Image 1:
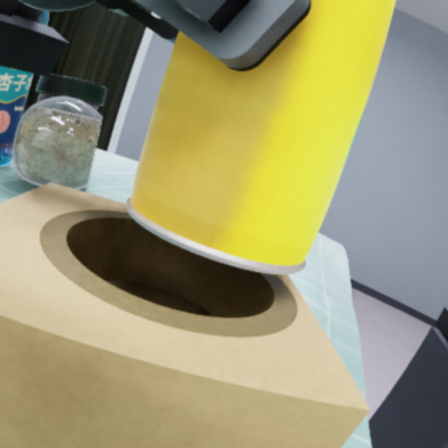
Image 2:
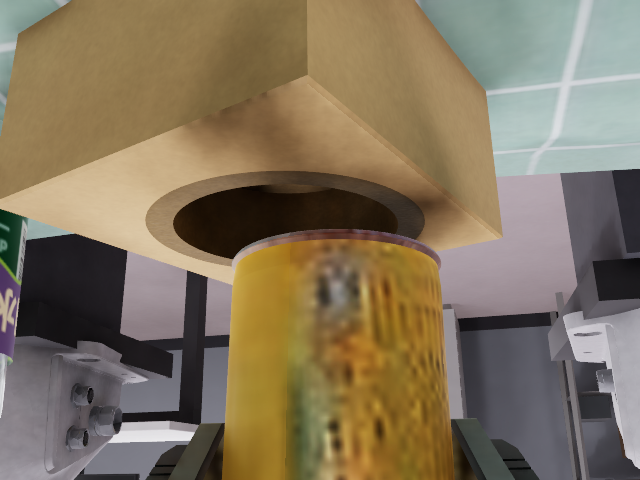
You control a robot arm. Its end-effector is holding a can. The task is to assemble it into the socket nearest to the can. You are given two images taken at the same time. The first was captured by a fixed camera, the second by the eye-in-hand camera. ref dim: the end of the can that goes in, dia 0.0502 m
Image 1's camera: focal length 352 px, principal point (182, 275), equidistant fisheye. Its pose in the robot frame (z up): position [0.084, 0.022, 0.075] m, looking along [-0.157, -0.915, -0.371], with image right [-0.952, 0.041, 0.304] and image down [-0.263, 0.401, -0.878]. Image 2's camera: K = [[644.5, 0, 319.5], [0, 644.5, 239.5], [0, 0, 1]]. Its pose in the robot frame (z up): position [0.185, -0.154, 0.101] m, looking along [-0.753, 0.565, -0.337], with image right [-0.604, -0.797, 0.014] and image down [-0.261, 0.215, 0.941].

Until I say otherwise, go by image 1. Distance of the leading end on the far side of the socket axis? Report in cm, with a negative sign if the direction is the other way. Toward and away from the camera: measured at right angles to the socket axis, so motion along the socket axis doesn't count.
0.92
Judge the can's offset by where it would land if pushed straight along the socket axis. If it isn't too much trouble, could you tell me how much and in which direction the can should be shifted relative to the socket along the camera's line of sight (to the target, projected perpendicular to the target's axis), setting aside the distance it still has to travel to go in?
9.2 mm toward the camera
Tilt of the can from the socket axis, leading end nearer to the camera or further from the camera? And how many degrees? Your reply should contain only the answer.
further, 1°
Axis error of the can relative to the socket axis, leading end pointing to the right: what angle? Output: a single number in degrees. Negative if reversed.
1
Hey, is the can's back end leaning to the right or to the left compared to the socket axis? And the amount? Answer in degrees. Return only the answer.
left, 1°
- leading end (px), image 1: (216, 230)
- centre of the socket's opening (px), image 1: (173, 257)
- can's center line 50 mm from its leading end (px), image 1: (277, 53)
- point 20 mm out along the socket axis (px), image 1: (199, 180)
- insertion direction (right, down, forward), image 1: [-0.30, 0.88, 0.37]
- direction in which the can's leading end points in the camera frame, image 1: [-0.29, 0.88, 0.38]
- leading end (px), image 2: (336, 264)
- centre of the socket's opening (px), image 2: (286, 230)
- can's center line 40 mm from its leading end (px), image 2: (337, 436)
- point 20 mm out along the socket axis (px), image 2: (286, 311)
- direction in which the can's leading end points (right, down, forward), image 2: [0.00, -0.94, 0.34]
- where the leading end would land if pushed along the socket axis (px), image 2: (335, 234)
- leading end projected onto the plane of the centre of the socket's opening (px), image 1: (207, 257)
